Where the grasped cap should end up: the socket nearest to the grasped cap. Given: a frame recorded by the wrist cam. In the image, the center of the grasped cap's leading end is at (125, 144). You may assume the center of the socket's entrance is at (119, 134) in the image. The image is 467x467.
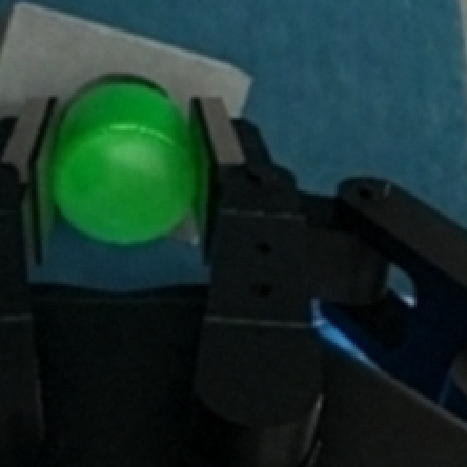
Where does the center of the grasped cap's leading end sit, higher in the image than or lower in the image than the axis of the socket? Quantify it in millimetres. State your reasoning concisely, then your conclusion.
Leading end at (125, 144), socket at (119, 134)
Gap along the axis ≈ 17.9 mm
Pushed straight in, it lands at (120, 128)
Its miss has a component of 6.2 px up in the image
Scale that way ≈ 3.8 px/mm
Offset = 6.2 / 3.8 = 1.6 mm
Final answer: Higher, 1.6 mm

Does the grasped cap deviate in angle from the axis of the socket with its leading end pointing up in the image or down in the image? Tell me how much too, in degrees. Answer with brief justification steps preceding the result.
Leading end at (125, 144)
10 mm back along its center line: (124, 166)
If it were straight, that would be at (127, 155)
The difference has a component of 11.6 px down in the image
At about 4.42 px/mm, that's 11.6 / 4.42 = 2.6 mm
Its back end leans asin(2.6 / 10) = 15° that way, so its leading end points up in the image
Final answer: Up, 15°

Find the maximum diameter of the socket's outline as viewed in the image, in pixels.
124 px

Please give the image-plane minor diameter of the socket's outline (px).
120 px

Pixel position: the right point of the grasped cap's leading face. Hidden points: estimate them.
(190, 145)

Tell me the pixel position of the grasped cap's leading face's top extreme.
(124, 83)

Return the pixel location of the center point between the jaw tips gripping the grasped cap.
(124, 147)

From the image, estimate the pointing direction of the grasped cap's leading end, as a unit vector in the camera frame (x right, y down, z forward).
[-0.01, -0.43, 0.90]

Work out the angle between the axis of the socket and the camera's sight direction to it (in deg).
13°

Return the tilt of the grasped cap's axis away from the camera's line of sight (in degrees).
29°
